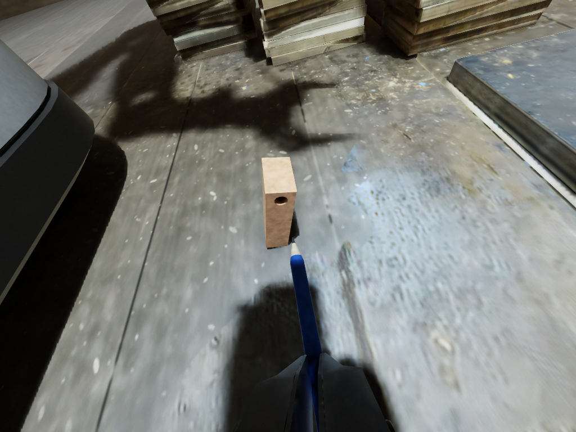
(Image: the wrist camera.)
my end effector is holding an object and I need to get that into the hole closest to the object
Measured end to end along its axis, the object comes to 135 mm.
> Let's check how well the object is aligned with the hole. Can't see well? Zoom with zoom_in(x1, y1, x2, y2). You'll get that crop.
zoom_in(210, 180, 330, 300)
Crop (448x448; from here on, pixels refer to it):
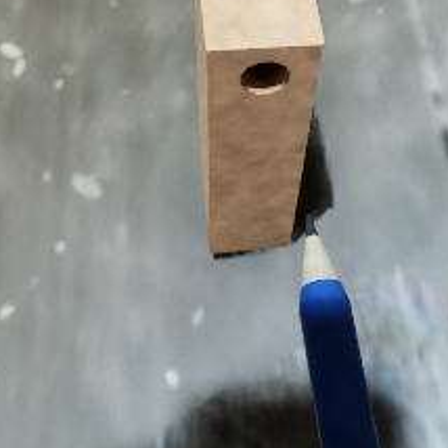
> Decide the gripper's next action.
Shift the object 3.3 mm left and 4.5 mm towards the camera. Then guide it straight in.
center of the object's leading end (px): (307, 215)
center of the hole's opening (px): (265, 78)
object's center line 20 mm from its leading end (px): (330, 340)
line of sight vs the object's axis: 63°
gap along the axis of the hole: 24.1 mm
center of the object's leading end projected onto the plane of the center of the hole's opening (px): (286, 91)
